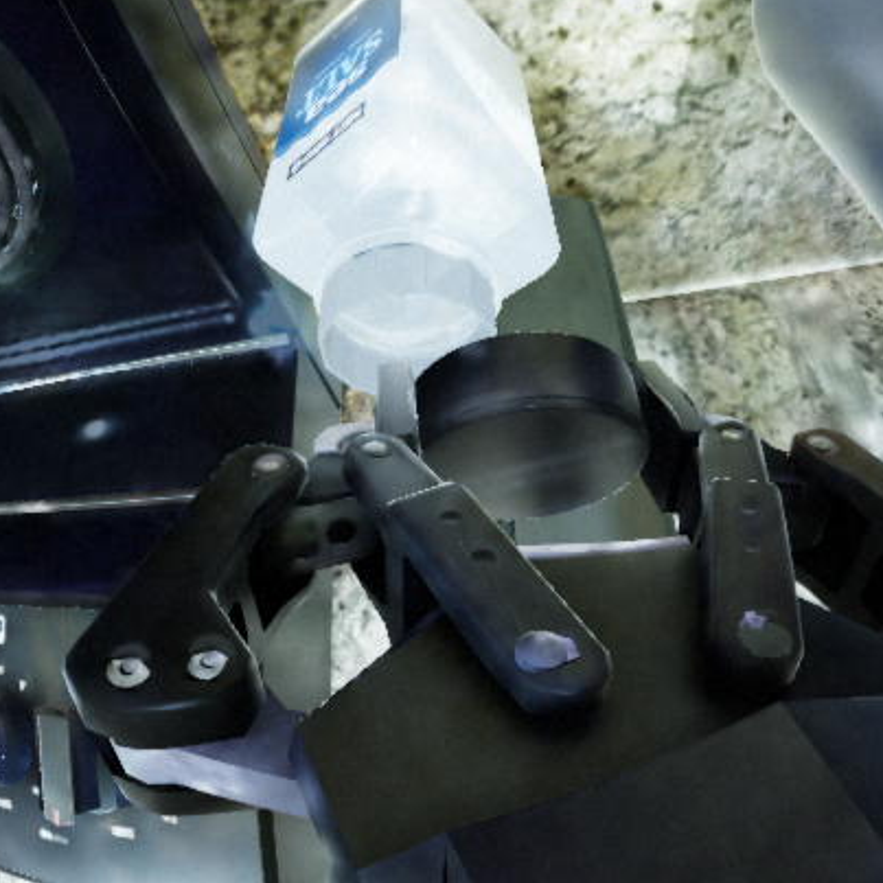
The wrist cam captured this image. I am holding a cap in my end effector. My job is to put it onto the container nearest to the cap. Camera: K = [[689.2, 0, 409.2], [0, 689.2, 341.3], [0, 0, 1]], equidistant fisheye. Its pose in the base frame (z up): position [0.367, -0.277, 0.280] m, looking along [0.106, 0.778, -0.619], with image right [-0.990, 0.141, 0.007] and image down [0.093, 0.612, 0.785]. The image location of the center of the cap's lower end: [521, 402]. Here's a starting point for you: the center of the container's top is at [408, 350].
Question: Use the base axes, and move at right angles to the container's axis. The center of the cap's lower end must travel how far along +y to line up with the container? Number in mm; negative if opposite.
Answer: 8.6

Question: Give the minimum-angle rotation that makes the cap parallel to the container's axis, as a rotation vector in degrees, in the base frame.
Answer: [0, 0, 0]

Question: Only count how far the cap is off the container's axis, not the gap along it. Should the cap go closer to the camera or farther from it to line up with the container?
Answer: Farther

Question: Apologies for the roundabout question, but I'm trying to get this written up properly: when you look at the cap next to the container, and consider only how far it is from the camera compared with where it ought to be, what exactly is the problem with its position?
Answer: It's too close to the camera

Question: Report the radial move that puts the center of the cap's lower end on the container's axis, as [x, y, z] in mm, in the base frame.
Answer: [28.4, 8.6, 0.0]

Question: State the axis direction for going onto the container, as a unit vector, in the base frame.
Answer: [0.00, 0.00, -1.00]
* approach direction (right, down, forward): [-0.01, -0.78, 0.62]
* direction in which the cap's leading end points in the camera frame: [-0.01, -0.79, 0.61]
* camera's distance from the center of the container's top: 18.8 cm

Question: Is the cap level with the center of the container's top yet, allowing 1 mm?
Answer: no
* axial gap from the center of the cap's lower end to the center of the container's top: 25.5 mm
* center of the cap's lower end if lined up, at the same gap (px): [408, 430]
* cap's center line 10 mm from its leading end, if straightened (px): [525, 438]
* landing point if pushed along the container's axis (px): [511, 320]
